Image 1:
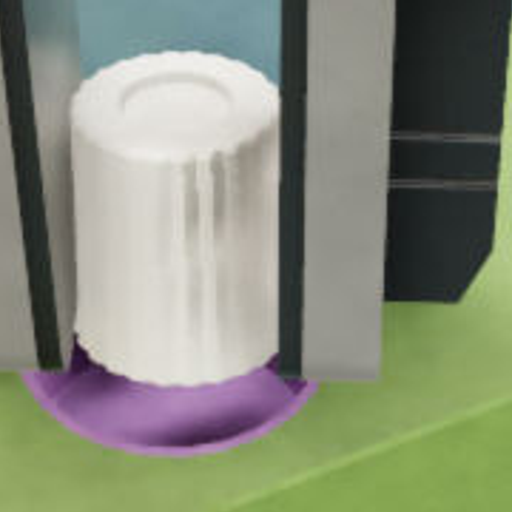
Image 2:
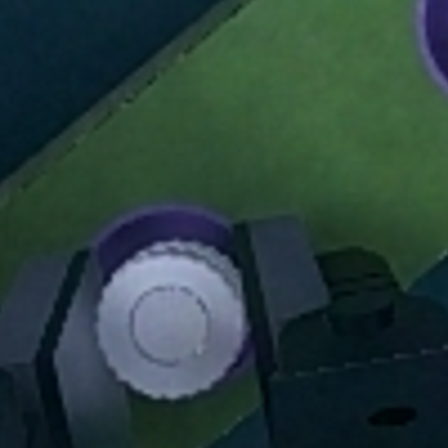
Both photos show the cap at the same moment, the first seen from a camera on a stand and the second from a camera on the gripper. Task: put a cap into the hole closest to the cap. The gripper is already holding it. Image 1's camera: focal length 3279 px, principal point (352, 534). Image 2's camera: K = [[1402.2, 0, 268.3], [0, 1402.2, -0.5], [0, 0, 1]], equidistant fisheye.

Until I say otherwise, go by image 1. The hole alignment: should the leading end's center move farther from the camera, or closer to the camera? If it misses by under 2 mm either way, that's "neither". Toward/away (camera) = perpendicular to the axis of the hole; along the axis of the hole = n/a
neither

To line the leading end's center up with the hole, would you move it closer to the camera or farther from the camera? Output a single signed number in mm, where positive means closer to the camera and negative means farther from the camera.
0

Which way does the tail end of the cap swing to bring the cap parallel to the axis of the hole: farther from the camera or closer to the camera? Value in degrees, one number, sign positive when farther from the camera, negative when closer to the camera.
-11

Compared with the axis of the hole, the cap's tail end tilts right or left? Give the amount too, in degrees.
Left, 1 deg
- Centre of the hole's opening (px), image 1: (173, 340)
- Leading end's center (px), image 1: (183, 326)
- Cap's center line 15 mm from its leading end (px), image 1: (177, 138)
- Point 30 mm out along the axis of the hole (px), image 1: (165, 5)
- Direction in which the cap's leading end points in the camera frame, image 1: [0.00, 0.79, 0.61]
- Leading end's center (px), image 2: (180, 309)
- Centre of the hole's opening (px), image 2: (172, 302)
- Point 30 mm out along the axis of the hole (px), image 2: (171, 394)
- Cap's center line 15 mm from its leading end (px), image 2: (171, 322)
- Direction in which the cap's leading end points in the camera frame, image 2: [0.00, 0.14, 0.99]
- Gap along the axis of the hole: 2 mm
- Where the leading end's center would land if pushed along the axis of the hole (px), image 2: (180, 305)
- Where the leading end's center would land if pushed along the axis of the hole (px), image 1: (184, 345)

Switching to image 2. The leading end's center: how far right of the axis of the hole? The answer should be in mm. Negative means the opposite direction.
1
